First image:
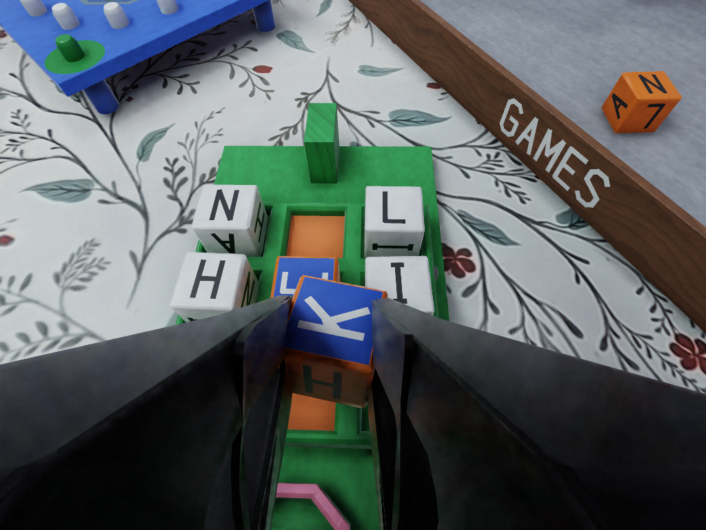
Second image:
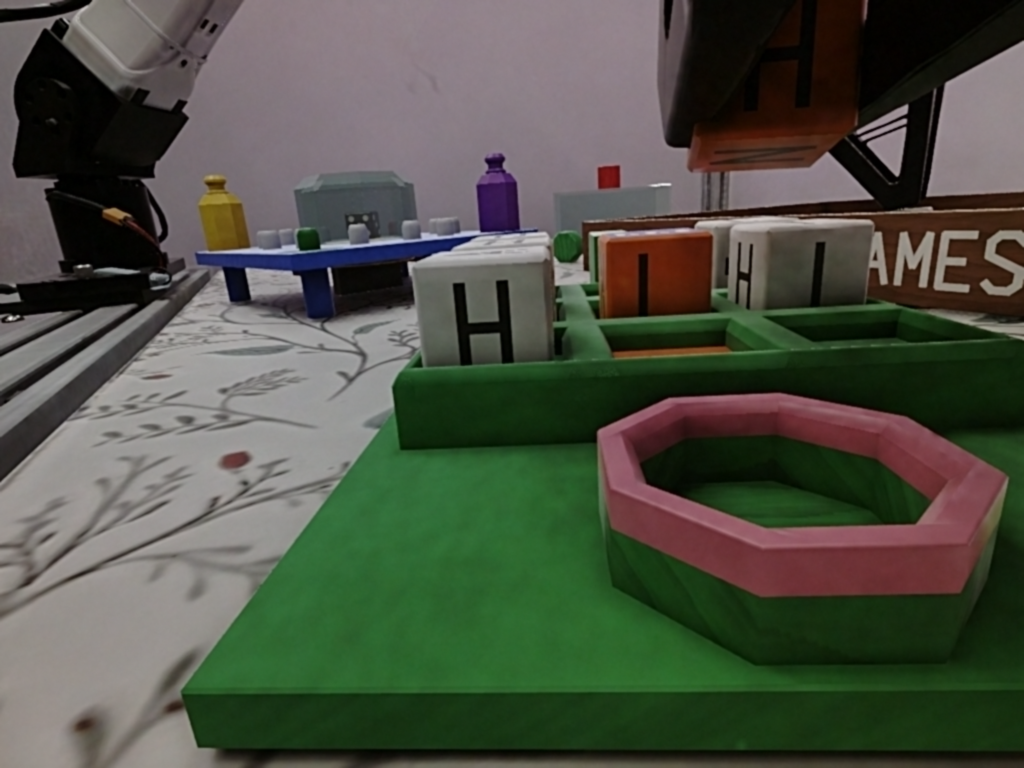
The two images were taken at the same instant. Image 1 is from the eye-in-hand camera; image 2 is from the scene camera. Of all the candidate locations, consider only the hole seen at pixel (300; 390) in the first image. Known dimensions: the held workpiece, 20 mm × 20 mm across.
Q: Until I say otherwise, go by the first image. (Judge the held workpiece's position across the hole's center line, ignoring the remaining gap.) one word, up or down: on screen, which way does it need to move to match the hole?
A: down
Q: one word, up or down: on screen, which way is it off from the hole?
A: up
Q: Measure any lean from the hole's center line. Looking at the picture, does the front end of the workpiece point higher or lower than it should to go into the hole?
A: lower
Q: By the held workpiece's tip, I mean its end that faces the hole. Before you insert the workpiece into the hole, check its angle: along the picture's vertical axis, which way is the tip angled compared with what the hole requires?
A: Down
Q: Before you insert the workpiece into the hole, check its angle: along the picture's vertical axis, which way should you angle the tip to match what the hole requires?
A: Up
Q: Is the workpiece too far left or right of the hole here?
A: right
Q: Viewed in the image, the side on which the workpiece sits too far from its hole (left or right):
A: Right
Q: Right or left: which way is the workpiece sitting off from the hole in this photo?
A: right
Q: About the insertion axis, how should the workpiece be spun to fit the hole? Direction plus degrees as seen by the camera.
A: CCW 10°
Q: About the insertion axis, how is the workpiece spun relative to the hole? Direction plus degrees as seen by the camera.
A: CW 10°
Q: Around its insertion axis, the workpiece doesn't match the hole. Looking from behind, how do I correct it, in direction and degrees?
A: Counter-clockwise by 10°
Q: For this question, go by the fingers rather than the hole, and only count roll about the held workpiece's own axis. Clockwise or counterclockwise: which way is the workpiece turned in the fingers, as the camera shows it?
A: clockwise
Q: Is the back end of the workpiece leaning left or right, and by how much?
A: Right, 4°
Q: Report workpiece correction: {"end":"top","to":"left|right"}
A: {"end":"top","to":"left"}
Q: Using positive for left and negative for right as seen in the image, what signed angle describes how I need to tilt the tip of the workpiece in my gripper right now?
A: -4°
